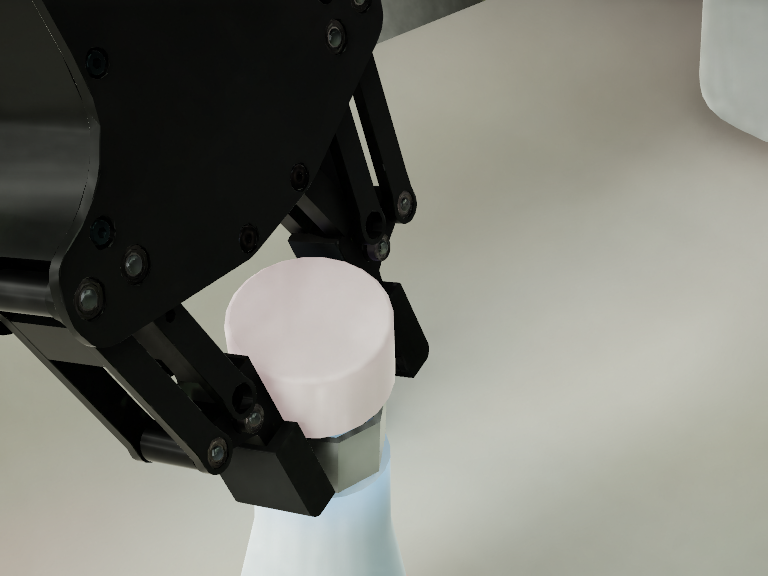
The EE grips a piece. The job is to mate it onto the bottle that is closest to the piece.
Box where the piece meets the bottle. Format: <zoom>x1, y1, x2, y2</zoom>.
<zoom>180, 230, 460, 510</zoom>
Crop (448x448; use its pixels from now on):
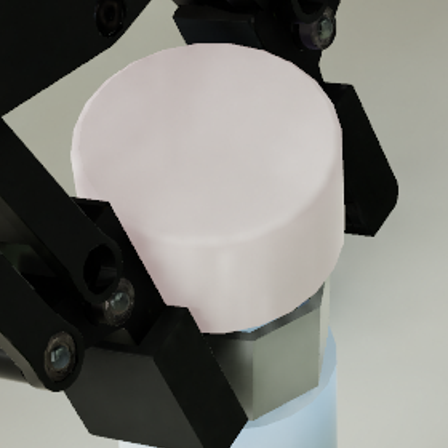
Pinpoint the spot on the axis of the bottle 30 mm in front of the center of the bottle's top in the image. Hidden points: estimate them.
(227, 64)
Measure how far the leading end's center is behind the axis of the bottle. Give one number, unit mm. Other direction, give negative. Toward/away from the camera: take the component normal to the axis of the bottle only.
0.6
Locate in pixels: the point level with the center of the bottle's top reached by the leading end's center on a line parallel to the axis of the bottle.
(214, 265)
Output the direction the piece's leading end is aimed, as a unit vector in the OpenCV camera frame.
[0.02, 0.67, 0.75]
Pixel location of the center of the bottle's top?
(227, 268)
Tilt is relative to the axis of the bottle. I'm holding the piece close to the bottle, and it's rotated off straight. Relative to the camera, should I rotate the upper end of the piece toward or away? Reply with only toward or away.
away
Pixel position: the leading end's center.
(214, 228)
